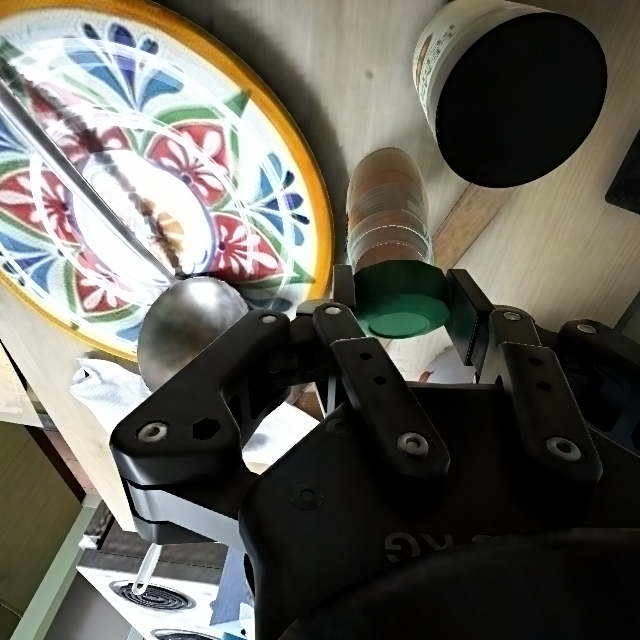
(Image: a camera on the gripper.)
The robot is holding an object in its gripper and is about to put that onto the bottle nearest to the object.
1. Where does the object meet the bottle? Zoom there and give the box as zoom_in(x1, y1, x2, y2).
zoom_in(300, 210, 450, 360)
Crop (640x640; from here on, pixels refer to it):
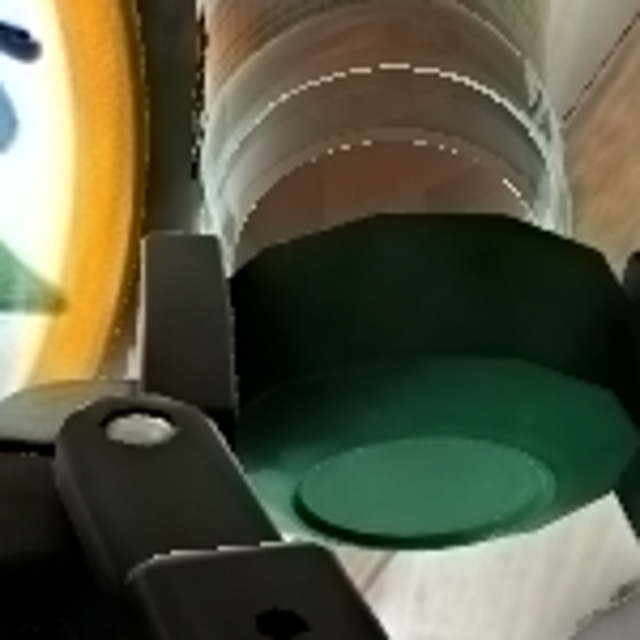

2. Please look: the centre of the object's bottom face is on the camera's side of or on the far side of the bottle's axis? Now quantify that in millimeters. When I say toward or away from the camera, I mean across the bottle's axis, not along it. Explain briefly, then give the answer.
Leading end at (407, 332), bottle at (385, 280)
Gap along the axis ≈ 9.1 mm
Pushed straight on, it lands at (404, 279)
Its miss has a component of 0.5 px towards the camera
Scale that way ≈ 8.37 px/mm
Offset = 0.5 / 8.37 = 0.1 mm
So: Camera's side, 0.1 mm

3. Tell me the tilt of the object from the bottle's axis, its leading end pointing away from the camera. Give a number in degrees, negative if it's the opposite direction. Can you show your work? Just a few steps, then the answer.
If it were straight, the object would be seen about 36° from end-on
It's seen about 59° from end-on
Its back end leans 59 - 36 = 23° away from the camera, so its leading end points towards the camera
So: -23
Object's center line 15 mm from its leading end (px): (416, 473)
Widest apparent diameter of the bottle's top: 357 px
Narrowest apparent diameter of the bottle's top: 293 px
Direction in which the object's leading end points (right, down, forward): [0.03, -0.90, 0.44]
